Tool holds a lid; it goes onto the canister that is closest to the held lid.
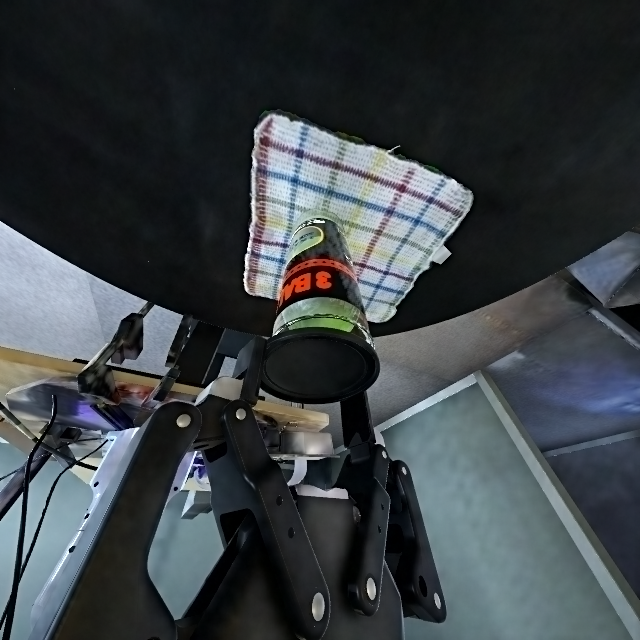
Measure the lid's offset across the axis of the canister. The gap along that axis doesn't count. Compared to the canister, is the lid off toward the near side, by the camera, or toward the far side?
Toward the near side, 3.5 mm.

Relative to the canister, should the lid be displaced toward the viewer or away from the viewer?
Away from the viewer

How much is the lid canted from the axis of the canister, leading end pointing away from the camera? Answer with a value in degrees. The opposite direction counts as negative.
0

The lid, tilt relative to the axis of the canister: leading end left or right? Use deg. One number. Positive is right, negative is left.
0

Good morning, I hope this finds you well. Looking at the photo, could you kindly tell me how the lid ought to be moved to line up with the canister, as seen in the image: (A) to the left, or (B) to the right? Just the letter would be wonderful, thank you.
B
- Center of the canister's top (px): x=321, y=354
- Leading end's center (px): x=315, y=369
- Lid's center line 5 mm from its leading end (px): x=315, y=375
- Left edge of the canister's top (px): x=268, y=355
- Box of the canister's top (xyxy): [268, 316, 375, 381]
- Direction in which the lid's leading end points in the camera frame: [-0.02, -0.70, 0.72]
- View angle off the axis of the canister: 53°
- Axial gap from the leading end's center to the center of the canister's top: 14.1 mm
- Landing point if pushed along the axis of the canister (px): x=315, y=351
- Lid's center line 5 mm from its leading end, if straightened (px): x=315, y=375
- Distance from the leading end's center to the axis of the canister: 5.6 mm
